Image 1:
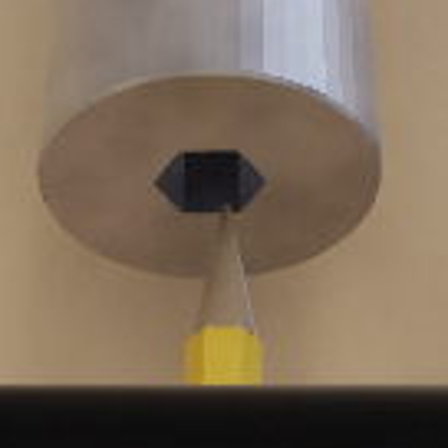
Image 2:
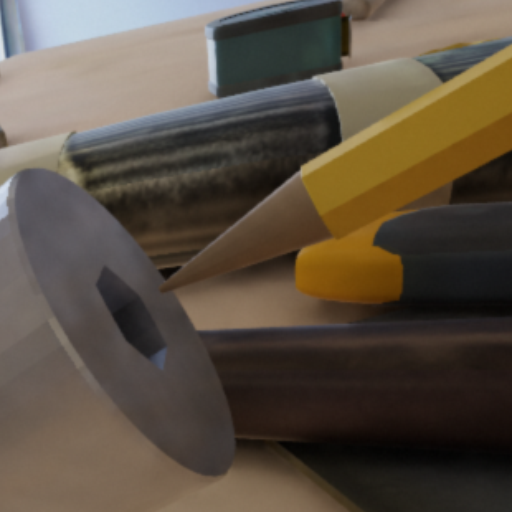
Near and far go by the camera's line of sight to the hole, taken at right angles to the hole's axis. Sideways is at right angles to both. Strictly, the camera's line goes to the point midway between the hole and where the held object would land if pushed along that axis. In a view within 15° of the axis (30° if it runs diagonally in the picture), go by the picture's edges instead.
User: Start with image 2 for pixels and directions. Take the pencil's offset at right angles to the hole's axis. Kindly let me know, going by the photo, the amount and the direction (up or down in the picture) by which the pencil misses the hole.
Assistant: Up, 0.7 mm
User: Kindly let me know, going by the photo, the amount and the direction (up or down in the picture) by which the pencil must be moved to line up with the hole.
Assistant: Down, 0.7 mm
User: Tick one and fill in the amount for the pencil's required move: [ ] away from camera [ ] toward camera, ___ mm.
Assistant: Toward camera, 1.6 mm
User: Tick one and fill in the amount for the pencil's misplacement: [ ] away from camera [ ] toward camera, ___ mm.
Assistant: Away from camera, 1.6 mm
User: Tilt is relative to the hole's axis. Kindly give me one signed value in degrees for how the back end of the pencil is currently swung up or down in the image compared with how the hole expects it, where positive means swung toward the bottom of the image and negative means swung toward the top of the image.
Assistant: +5.0°
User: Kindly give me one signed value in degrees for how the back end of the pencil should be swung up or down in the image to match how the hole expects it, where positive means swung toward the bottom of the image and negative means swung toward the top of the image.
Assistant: -5.0°
